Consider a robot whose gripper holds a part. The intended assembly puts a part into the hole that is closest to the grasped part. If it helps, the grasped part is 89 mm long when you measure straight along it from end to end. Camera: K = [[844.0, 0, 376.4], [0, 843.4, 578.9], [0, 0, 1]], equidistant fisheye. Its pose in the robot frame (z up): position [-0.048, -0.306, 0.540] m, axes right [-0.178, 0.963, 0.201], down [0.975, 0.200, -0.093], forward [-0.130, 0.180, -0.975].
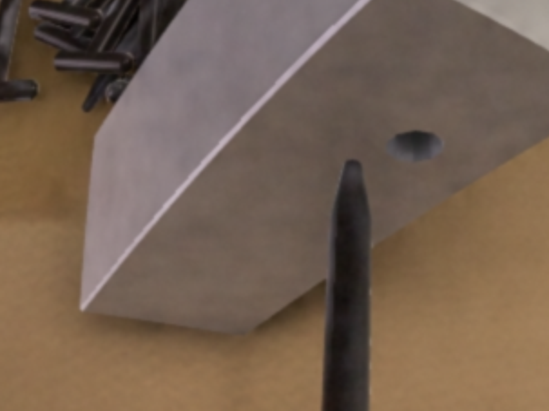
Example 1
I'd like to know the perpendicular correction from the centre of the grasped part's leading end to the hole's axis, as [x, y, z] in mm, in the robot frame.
[-1.8, 7.7, -1.2]

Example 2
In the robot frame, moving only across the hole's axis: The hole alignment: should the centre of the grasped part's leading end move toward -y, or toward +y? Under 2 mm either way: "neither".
+y

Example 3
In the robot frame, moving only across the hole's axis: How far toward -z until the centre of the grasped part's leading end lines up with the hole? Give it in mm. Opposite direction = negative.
1.2

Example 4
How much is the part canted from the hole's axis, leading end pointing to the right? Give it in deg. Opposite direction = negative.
3

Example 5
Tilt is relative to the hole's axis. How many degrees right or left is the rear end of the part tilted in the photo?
3° left.

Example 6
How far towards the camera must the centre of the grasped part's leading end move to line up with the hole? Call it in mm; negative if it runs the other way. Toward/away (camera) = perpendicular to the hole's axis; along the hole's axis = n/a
-3.1

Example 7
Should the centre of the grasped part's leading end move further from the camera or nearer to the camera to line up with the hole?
further

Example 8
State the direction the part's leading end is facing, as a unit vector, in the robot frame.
[-0.98, -0.15, -0.11]

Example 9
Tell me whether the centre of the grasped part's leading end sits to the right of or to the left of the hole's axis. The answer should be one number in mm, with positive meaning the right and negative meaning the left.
-7.4

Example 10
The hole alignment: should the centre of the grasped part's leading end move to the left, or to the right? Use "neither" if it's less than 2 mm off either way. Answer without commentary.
right

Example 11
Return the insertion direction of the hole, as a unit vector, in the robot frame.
[-0.97, -0.23, 0.00]

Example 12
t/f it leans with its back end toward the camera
true

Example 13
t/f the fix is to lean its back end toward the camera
false
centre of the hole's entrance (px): [414, 146]
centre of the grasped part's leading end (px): [352, 161]
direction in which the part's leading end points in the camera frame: [0.01, -0.98, 0.20]
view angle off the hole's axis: 56°
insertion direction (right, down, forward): [-0.05, -1.00, 0.08]
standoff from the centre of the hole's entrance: 3.7 mm
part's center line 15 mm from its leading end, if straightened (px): [357, 275]
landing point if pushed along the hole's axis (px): [351, 136]
